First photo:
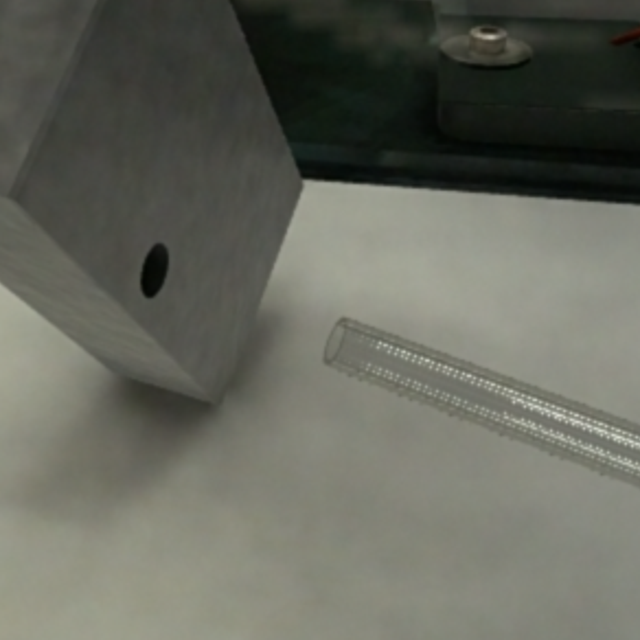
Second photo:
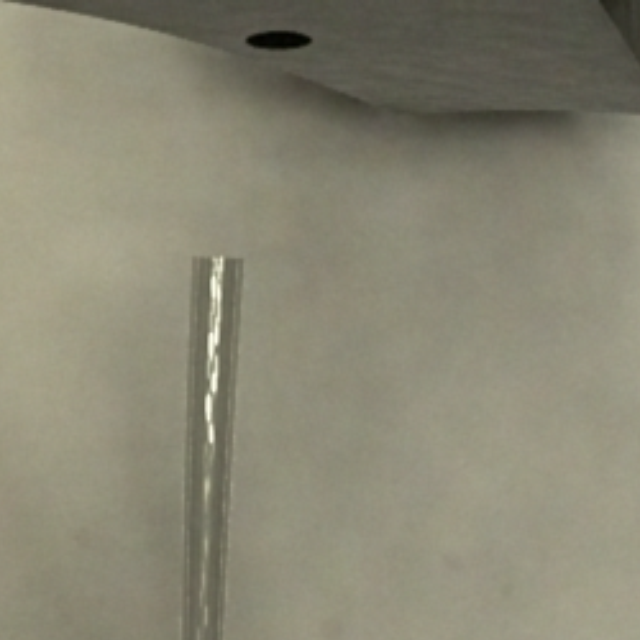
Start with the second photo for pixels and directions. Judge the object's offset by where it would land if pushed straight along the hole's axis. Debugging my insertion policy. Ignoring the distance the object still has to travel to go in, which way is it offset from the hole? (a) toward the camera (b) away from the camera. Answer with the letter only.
a
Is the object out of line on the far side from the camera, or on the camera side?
On the camera side, 1.9 mm.
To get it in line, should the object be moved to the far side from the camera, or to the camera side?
To the far side from the camera, 1.9 mm.
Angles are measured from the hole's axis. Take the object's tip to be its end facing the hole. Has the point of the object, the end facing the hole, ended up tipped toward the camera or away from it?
Toward the camera
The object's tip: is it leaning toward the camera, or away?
toward
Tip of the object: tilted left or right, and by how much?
Right by 4.9°
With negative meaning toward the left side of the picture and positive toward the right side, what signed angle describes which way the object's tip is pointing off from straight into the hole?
+4.9°
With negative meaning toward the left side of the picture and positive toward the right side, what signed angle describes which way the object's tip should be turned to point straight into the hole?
-4.9°
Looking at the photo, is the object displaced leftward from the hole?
Yes
